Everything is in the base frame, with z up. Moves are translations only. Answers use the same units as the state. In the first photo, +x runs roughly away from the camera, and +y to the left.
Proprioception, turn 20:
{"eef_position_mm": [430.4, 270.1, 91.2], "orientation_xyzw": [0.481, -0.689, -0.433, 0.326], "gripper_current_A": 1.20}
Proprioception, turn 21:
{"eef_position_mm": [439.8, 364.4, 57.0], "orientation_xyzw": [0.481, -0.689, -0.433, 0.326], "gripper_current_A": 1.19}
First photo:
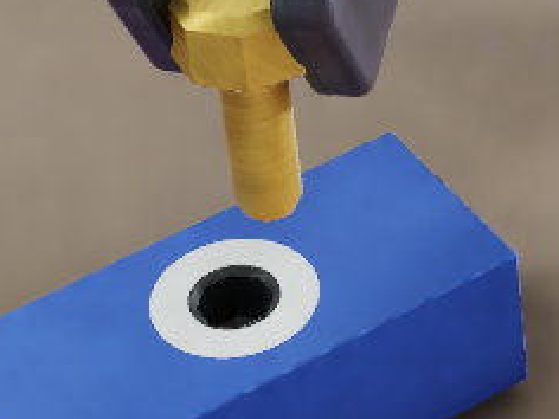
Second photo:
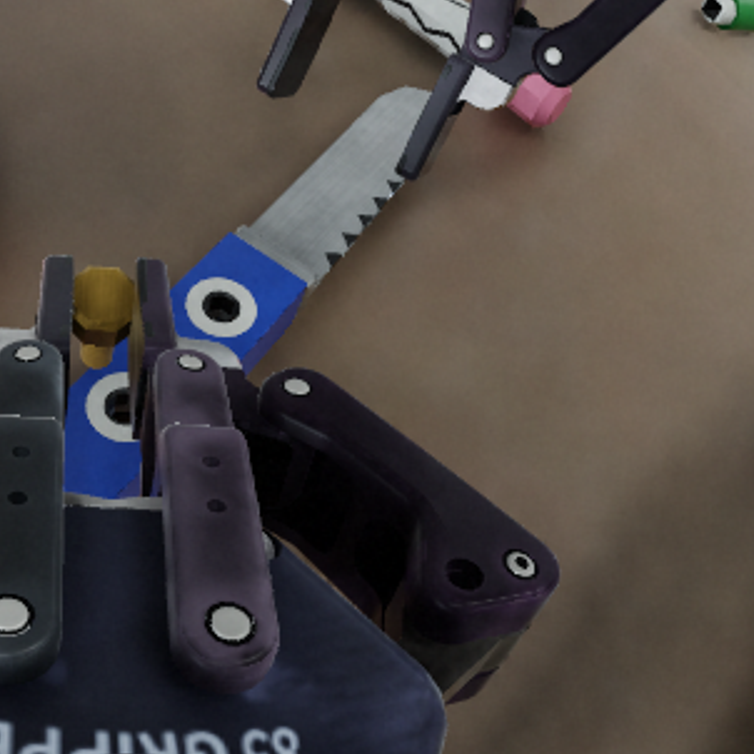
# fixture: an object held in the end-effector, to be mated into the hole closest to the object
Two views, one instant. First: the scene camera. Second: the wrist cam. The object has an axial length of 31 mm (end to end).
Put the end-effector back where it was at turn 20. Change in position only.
[-9.4, -94.3, 34.2]
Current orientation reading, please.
[0.481, -0.689, -0.433, 0.326]
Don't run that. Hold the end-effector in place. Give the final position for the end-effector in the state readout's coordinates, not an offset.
[439.8, 364.4, 57.0]
